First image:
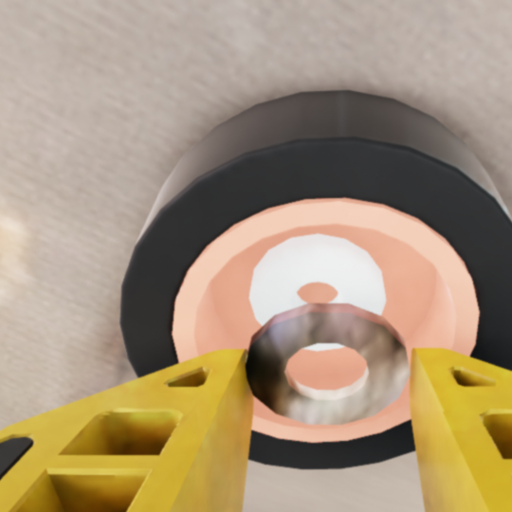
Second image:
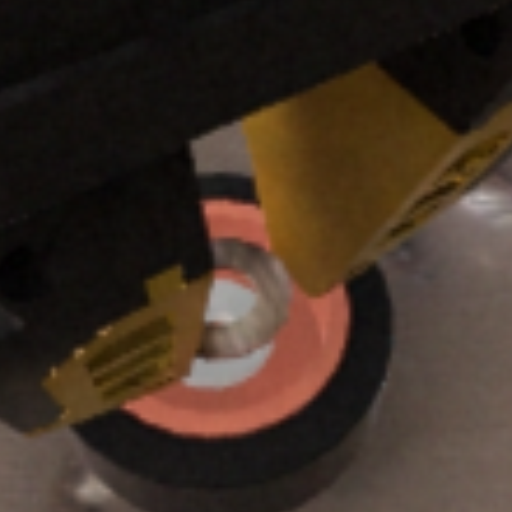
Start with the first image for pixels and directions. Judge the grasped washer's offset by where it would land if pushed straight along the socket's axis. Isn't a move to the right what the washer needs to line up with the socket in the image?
No

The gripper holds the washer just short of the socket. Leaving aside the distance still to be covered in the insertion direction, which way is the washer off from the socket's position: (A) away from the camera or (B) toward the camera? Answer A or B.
A

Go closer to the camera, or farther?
Closer.

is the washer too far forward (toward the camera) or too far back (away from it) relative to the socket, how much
too far back, 1.8 mm
